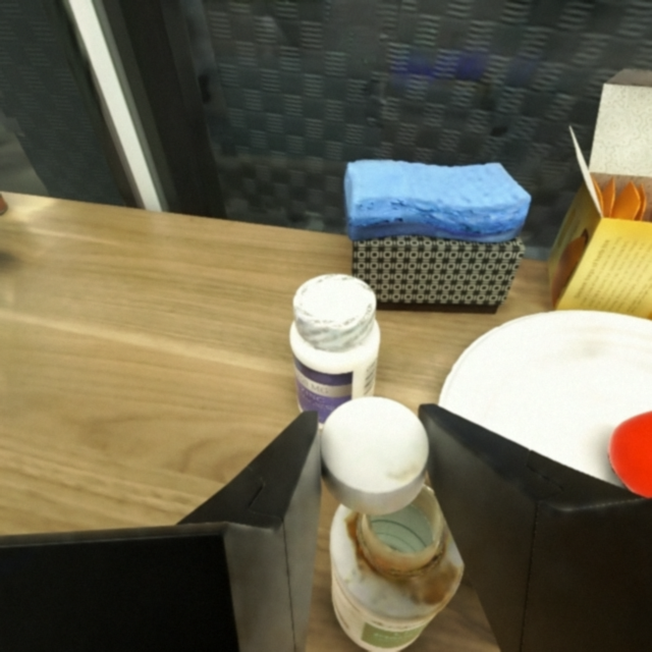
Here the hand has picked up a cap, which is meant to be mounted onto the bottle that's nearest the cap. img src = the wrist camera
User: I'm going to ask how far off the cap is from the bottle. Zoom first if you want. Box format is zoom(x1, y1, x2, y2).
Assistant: zoom(240, 370, 480, 610)
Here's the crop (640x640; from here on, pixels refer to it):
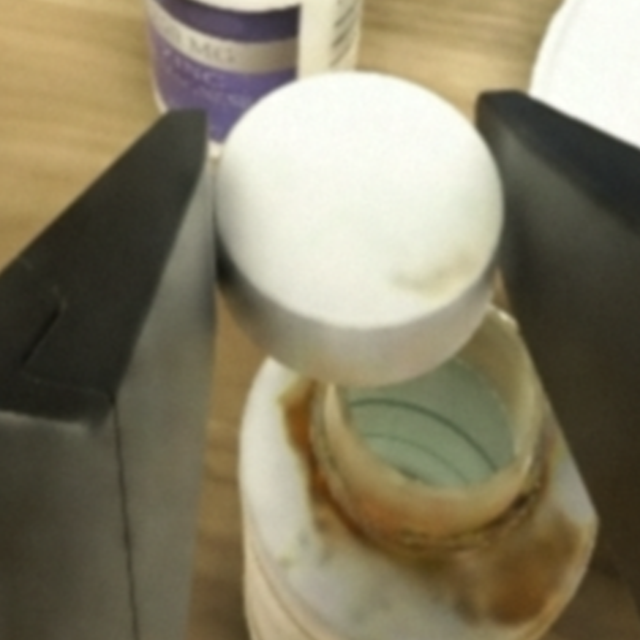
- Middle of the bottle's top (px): [438, 384]
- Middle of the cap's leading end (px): [352, 247]
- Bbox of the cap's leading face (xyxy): [212, 130, 495, 388]
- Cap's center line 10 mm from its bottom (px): [355, 189]
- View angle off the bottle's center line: 22°
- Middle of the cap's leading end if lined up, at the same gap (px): [460, 312]
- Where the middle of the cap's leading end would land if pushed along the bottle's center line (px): [342, 324]

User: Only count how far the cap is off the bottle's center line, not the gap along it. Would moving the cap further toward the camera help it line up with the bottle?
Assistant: Yes

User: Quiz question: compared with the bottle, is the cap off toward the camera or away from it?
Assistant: Away from it
